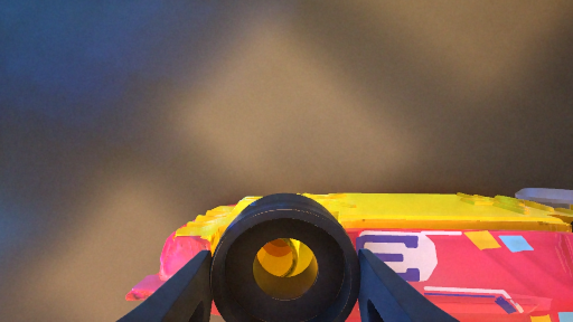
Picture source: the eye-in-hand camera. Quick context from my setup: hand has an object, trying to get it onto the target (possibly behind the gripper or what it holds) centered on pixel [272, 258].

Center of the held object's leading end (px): x=285, y=249
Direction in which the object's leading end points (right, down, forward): [-0.01, -0.15, 0.99]
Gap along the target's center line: 4.3 mm
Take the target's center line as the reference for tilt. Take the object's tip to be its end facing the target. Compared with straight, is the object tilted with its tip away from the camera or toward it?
It's tilted with its tip toward the camera.
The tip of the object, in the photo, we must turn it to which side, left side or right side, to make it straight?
right
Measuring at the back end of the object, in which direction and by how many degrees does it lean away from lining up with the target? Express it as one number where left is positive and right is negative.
-5°
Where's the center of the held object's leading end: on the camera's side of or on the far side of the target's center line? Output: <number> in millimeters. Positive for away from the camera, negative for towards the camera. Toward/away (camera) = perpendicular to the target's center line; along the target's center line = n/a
-5.9
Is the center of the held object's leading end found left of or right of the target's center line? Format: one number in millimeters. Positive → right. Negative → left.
+3.9
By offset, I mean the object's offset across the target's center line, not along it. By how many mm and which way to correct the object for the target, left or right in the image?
3.9 mm left
